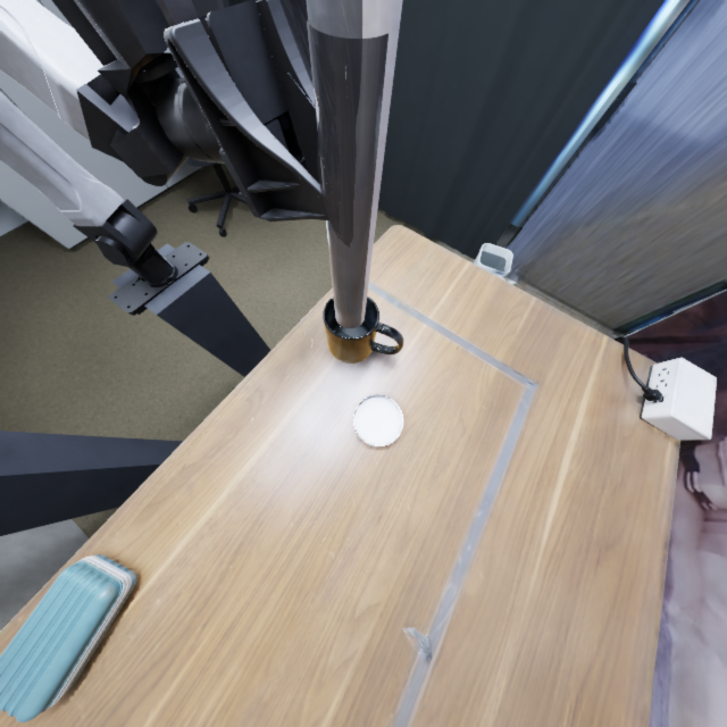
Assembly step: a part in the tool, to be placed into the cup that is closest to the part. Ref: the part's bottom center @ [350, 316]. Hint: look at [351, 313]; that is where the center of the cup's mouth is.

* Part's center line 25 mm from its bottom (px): [350, 306]
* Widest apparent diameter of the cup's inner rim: 53 px
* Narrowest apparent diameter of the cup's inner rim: 45 px
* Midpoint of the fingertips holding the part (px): [355, 196]
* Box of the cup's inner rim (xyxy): [325, 292, 377, 337]
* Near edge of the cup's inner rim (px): [351, 337]
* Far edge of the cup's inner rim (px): [351, 292]
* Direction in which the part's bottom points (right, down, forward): [-0.06, 0.36, 0.93]
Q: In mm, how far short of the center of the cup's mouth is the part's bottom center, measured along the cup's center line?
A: Hard to tell at this size: about 0 to 13 mm. A closer look would help.
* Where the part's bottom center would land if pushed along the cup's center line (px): [350, 317]
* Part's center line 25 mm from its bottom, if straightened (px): [350, 307]
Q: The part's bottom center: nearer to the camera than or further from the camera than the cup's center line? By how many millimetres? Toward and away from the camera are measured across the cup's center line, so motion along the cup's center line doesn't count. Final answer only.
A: 6.5 mm nearer
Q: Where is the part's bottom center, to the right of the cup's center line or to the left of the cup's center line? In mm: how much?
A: 2.0 mm left
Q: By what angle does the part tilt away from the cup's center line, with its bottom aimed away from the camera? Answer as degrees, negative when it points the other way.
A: 0
